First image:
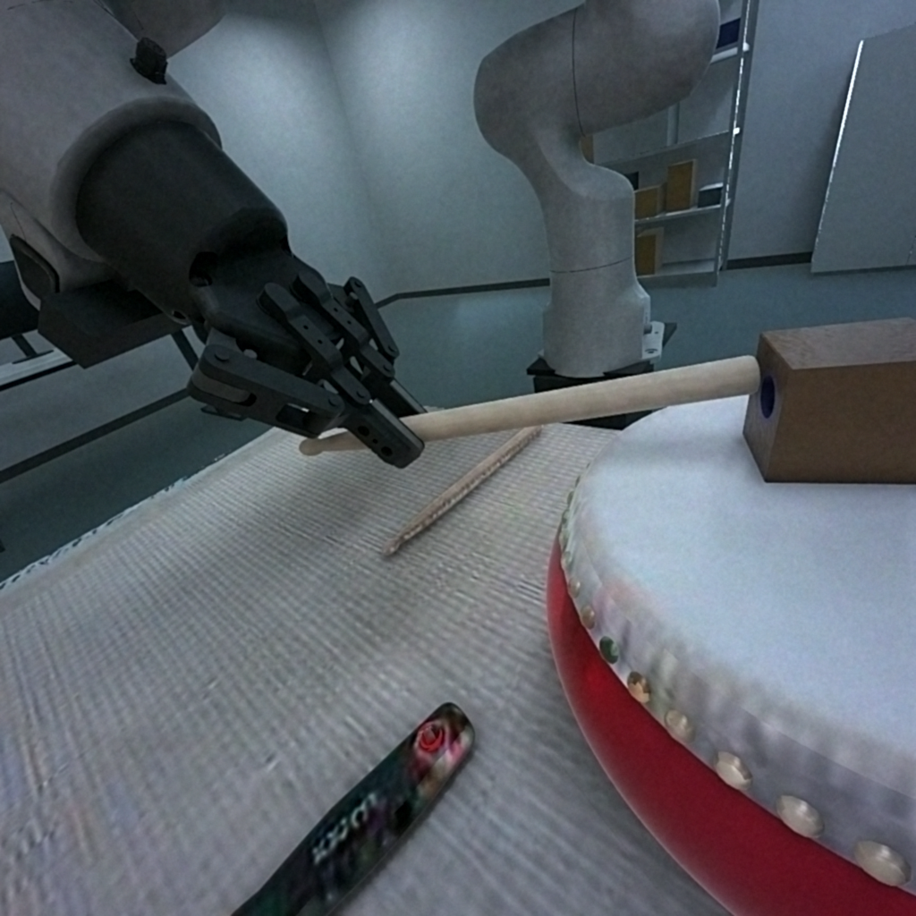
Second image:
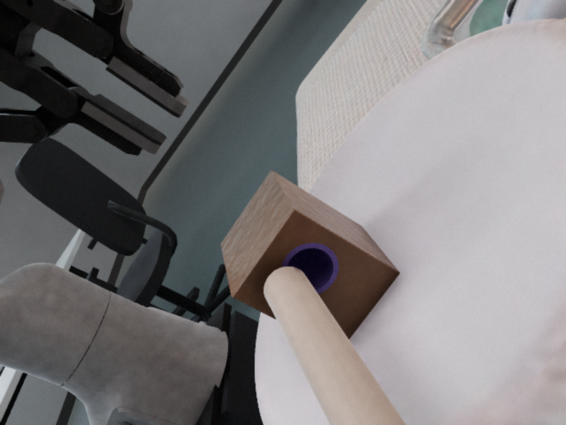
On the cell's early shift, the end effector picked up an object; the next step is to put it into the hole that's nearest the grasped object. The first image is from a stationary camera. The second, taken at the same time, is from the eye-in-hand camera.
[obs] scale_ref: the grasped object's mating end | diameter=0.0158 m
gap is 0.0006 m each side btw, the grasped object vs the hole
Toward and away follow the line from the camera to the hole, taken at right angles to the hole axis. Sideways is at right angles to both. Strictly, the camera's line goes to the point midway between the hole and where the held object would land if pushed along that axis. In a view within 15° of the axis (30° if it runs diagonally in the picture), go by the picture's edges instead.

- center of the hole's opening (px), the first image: x=767, y=396
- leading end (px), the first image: x=755, y=374
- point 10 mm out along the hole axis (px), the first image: x=737, y=398
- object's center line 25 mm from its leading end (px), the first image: x=685, y=385
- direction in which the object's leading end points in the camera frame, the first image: [0.91, -0.11, -0.40]
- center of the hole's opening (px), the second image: x=309, y=270
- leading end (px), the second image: x=284, y=284
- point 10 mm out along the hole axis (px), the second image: x=316, y=283
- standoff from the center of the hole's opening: 3 mm
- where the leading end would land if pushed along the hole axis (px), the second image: x=282, y=280
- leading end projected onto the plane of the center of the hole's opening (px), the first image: x=764, y=373
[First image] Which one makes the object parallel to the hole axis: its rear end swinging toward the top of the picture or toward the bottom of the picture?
up
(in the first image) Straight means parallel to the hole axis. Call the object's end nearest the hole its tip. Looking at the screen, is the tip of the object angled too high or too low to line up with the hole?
Too high
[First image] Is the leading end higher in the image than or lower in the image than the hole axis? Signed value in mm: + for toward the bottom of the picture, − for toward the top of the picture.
-9
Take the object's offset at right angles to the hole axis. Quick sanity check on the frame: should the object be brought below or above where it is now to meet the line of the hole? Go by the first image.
Below
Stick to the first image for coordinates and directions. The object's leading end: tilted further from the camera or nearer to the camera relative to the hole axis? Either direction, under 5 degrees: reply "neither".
neither
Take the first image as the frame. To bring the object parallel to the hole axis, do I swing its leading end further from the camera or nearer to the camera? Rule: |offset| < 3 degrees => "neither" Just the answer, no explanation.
neither
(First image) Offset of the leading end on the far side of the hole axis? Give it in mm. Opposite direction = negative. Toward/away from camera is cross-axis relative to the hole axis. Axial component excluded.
+4
